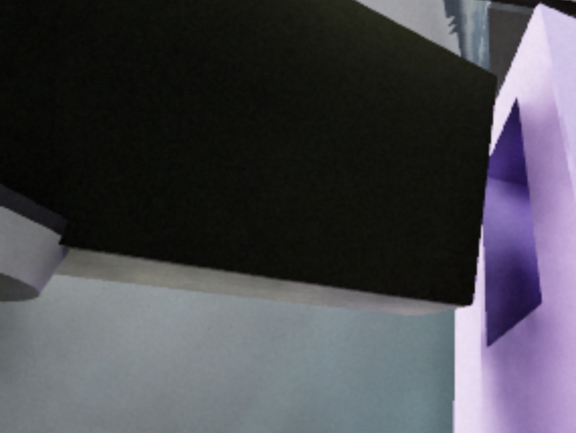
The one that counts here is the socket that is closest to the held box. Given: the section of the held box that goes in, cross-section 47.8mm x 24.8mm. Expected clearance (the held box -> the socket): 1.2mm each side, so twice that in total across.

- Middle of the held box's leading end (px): (459, 200)
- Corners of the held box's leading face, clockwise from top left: (498, 76), (473, 306), (422, 317), (451, 134)
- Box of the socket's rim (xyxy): [481, 94, 542, 349]
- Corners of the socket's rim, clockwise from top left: (517, 94), (542, 303), (486, 349), (481, 172)
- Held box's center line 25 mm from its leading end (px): (330, 158)
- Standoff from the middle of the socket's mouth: 9.9 mm
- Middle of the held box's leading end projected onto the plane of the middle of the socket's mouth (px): (503, 208)
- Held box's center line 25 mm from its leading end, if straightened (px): (327, 175)

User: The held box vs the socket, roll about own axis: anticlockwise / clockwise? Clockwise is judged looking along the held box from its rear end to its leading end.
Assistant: Clockwise

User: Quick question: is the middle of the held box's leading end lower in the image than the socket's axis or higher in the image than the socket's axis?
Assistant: Higher

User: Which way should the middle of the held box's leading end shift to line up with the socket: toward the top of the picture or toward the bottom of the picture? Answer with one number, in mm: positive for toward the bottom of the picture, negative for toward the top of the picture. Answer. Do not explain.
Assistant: 2.1

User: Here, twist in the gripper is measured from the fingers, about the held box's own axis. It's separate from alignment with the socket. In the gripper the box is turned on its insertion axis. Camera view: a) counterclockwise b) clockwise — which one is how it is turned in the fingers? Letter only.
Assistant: b

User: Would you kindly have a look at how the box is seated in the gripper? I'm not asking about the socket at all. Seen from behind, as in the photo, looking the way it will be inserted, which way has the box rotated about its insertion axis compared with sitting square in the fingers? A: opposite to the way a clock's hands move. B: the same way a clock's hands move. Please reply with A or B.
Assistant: B

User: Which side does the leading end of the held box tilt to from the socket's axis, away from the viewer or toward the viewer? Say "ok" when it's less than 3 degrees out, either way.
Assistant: Away

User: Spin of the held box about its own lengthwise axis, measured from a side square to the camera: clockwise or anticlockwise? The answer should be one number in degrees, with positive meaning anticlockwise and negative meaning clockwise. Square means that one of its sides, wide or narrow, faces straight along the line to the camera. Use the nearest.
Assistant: 27
